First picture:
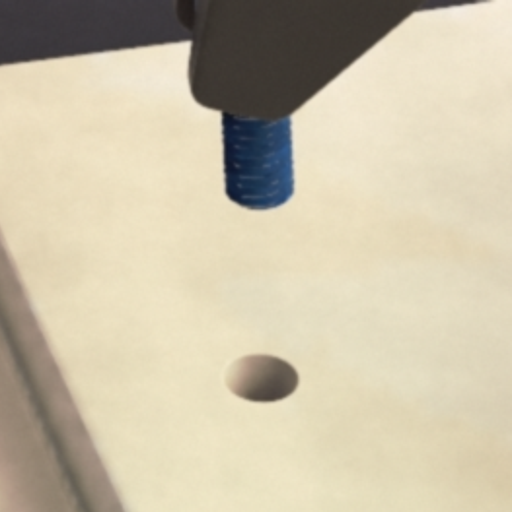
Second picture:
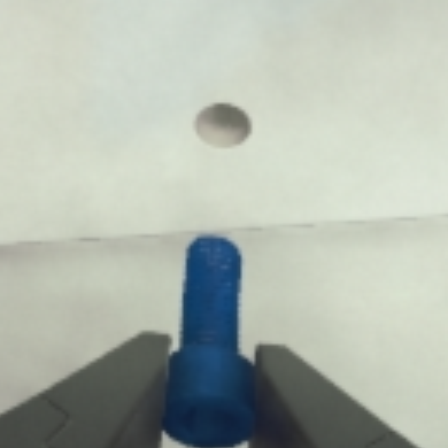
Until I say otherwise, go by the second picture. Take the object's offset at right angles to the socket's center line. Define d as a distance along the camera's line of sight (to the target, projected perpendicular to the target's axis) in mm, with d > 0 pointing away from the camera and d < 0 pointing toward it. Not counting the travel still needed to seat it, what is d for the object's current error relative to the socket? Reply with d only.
1.8
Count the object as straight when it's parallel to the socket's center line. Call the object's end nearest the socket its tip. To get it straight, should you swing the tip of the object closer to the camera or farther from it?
farther
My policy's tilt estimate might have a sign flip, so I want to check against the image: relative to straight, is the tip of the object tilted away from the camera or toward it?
The tip is tilted toward the camera.
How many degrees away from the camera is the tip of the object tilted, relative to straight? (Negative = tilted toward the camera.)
-6°
